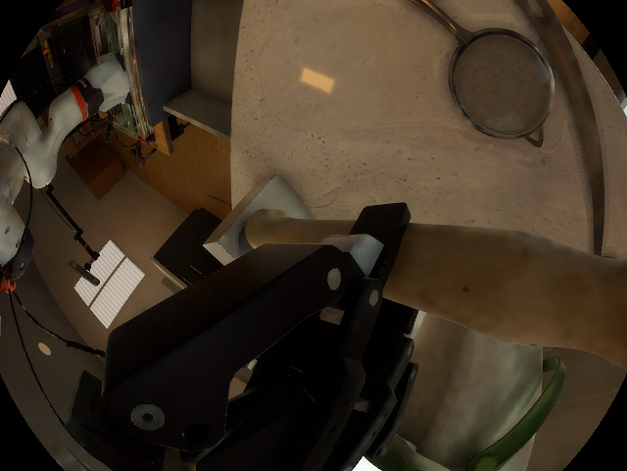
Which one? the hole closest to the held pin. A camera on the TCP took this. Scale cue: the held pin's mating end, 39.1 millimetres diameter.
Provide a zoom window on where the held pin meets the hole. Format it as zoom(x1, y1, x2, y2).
zoom(190, 160, 350, 320)
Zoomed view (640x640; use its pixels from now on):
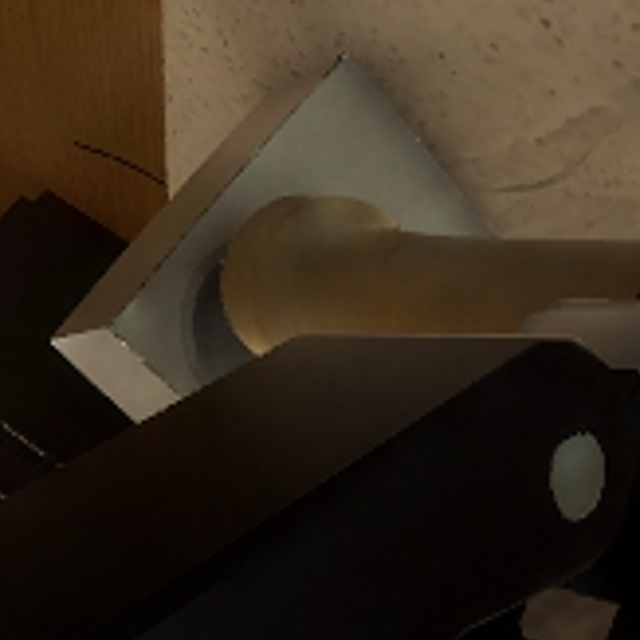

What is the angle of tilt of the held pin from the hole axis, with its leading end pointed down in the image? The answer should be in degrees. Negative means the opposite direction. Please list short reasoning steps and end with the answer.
Leading end at [296, 279]
50 mm back along its center line: [410, 305]
If it were straight, that would be at [439, 246]
The difference has a component of 52.5 px down in the image
At about 5.42 px/mm, that's 52.5 / 5.42 = 9.7 mm
Its back end leans asin(9.7 / 50) = 11° that way, so its leading end points up in the image
=> -11

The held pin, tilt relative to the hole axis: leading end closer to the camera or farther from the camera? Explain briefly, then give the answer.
Leading end at [296, 279]
50 mm back along its center line: [410, 305]
If it were straight, that would be at [439, 246]
The difference has a component of 34.1 px closer to the camera
At about 4.11 px/mm, that's 34.1 / 4.11 = 8.3 mm
Its back end leans asin(8.3 / 50) = 10° that way, so its leading end points farther from the camera
=> Farther
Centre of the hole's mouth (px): [263, 326]
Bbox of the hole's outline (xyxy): [192, 247, 328, 406]
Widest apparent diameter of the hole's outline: 159 px
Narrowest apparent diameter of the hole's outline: 135 px
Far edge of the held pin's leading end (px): [369, 268]
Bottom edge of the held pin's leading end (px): [306, 360]
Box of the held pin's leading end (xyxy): [219, 195, 369, 361]
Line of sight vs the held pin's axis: 25°
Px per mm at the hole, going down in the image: 4.0
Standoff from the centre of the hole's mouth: 23.0 mm
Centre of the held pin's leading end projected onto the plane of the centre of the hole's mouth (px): [247, 290]
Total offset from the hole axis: 9.9 mm
